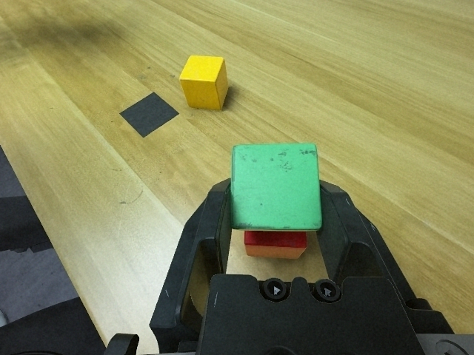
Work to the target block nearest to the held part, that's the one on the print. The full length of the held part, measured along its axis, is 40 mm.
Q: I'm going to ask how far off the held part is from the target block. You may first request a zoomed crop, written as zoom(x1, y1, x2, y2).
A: zoom(190, 110, 360, 280)
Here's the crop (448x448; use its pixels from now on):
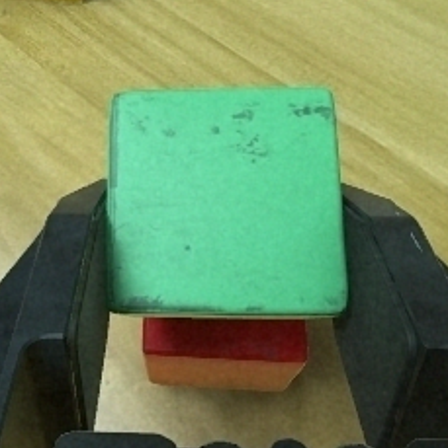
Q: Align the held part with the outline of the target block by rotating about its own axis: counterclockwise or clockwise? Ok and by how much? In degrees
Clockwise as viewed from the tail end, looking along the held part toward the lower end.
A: clockwise, 2°
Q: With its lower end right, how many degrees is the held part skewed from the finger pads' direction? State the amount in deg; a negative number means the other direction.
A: 1
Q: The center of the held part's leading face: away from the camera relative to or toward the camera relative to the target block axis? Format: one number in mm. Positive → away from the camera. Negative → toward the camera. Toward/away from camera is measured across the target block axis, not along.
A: 4.8
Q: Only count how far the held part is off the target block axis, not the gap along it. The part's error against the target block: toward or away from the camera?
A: Away
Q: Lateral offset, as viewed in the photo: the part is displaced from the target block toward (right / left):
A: Left
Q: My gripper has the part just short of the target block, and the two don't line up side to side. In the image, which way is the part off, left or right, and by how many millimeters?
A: Left, 4.5 mm
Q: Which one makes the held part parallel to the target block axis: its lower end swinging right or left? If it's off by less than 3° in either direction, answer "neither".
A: neither
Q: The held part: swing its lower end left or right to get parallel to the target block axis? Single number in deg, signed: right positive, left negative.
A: 2
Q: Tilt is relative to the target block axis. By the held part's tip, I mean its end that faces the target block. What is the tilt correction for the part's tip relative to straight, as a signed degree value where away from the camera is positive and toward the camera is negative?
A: -15°
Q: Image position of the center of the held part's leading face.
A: (211, 230)
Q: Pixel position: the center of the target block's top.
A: (223, 277)
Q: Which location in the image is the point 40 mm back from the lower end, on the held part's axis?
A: (222, 195)
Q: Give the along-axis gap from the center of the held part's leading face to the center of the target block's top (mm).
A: 17.0 mm
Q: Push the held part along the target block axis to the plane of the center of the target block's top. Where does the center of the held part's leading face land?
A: (208, 257)
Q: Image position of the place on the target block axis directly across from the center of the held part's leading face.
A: (228, 252)
